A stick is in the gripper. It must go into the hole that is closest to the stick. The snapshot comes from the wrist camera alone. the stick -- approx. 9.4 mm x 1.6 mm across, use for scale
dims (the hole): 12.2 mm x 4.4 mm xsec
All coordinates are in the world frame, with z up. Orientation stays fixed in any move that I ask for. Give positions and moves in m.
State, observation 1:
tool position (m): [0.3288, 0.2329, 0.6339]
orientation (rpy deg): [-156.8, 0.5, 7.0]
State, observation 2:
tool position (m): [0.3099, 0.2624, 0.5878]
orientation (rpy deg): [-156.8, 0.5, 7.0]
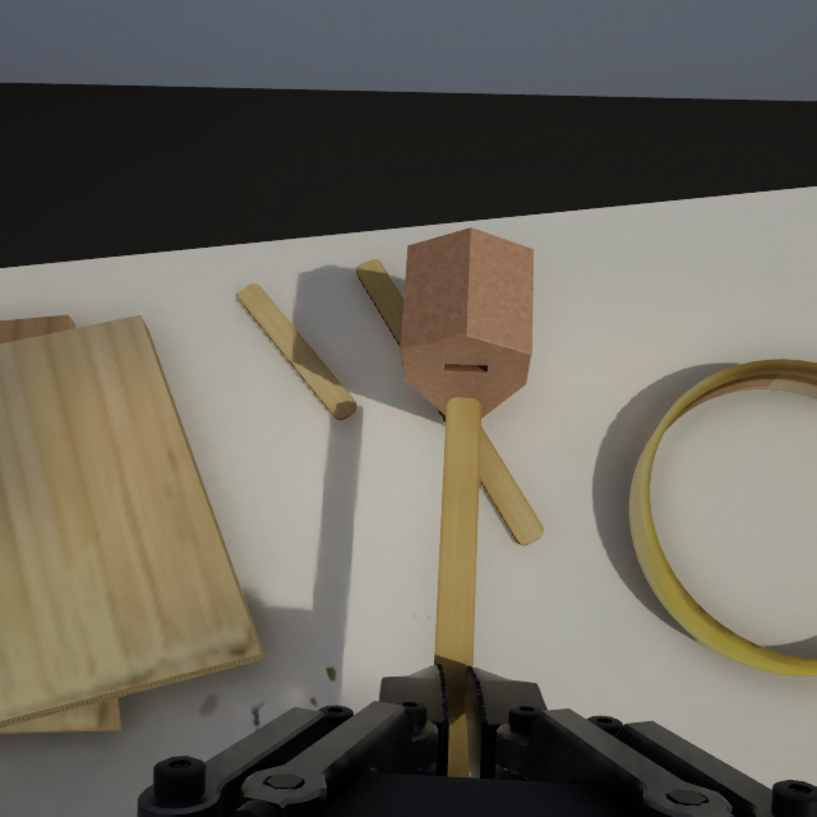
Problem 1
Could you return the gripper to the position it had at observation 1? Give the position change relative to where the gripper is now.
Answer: [0.0189, -0.0295, 0.0461]
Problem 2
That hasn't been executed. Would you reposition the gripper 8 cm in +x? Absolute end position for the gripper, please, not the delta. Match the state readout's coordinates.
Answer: [0.3899, 0.2624, 0.5878]
